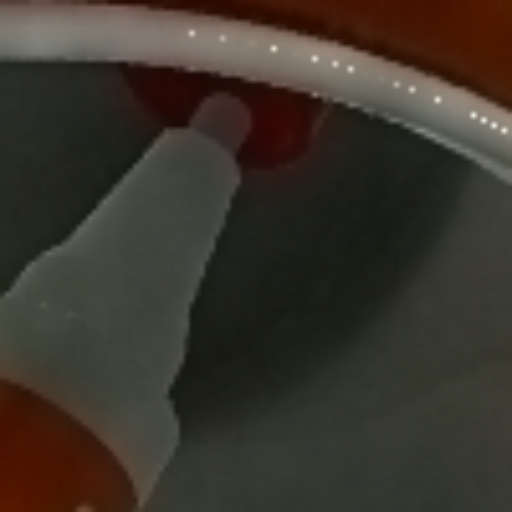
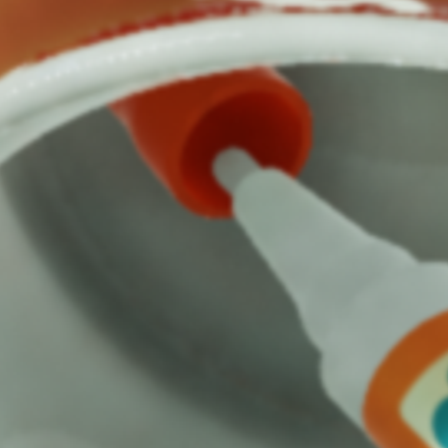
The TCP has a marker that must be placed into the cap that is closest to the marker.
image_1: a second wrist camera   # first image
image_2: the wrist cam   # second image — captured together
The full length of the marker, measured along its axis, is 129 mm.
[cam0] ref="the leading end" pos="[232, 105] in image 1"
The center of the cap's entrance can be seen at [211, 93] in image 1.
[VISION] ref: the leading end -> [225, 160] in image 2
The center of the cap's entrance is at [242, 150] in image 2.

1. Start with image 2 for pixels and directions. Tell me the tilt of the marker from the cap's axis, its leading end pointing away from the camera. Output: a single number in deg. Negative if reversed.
2

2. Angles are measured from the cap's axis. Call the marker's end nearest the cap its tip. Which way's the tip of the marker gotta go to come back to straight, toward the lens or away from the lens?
Toward

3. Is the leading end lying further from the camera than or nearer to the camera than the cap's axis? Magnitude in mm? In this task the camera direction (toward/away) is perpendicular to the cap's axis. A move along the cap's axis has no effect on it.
2.5 mm nearer

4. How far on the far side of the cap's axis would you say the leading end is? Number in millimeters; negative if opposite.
-2.5
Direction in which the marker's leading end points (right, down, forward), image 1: [0.45, -0.72, 0.53]
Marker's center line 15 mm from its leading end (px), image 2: [331, 267]
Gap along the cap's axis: 1.6 mm
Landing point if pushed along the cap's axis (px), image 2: [214, 149]
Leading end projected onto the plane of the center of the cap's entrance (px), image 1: [243, 89]

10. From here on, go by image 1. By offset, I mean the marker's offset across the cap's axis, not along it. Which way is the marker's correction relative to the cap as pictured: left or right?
Left

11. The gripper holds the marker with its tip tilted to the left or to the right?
The tip is tilted to the left.
